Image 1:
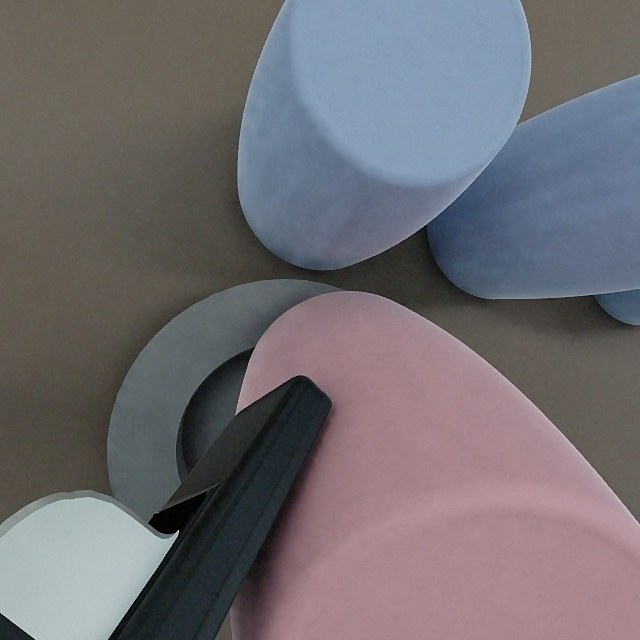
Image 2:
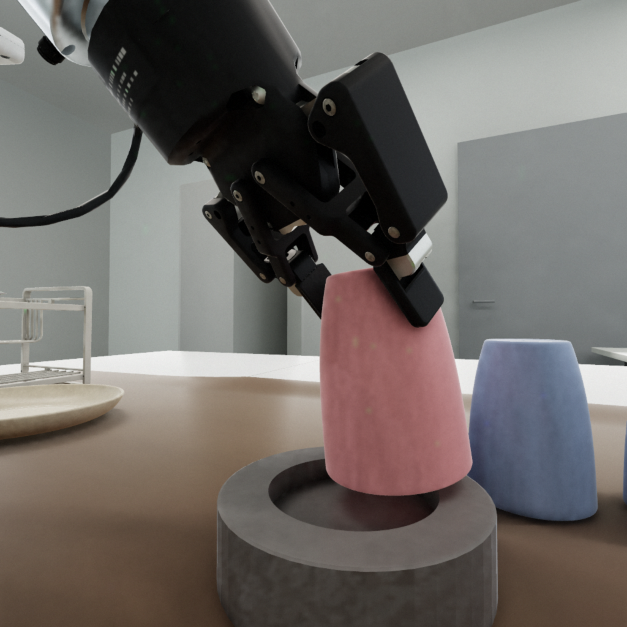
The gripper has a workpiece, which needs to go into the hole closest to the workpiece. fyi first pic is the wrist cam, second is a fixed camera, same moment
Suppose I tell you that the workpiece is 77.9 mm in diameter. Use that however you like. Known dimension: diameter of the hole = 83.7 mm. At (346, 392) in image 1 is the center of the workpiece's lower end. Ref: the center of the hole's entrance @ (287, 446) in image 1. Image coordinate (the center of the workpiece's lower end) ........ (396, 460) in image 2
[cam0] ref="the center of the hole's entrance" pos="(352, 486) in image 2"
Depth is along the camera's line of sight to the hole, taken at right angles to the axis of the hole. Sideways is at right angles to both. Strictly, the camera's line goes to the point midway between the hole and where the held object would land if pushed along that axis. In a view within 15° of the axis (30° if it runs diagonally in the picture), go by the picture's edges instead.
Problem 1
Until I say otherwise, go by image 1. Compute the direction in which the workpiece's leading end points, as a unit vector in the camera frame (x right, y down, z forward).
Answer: [-0.07, -0.15, 0.99]
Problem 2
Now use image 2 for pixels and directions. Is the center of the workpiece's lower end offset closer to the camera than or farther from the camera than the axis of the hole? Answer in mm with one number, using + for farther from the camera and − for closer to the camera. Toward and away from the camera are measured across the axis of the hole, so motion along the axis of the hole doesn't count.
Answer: 21.8
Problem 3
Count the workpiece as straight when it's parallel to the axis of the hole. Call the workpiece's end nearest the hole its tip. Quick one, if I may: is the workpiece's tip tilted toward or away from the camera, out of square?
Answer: Away
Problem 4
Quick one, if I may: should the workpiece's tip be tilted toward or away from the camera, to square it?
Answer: Toward
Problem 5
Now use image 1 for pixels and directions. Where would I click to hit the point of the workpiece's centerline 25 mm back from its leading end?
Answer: (358, 418)
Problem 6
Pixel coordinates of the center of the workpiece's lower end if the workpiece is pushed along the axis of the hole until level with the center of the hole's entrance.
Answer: (342, 387)
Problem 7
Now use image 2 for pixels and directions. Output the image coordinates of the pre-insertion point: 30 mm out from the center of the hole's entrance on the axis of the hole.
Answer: (351, 426)
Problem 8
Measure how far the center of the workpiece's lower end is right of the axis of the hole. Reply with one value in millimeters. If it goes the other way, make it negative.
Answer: 23.0
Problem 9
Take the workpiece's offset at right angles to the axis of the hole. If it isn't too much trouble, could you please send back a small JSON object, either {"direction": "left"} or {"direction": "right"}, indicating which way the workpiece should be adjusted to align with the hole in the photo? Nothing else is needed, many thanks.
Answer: {"direction": "left"}
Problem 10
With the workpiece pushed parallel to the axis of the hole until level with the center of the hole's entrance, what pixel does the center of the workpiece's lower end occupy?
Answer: (396, 472)
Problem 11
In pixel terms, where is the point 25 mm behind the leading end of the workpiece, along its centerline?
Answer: (391, 415)
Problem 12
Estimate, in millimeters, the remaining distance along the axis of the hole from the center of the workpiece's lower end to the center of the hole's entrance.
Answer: 6.6 mm
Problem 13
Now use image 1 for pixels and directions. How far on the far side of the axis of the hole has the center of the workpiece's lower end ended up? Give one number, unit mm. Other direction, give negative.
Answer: -10.3
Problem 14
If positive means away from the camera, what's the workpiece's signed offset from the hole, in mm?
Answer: -10.3 mm
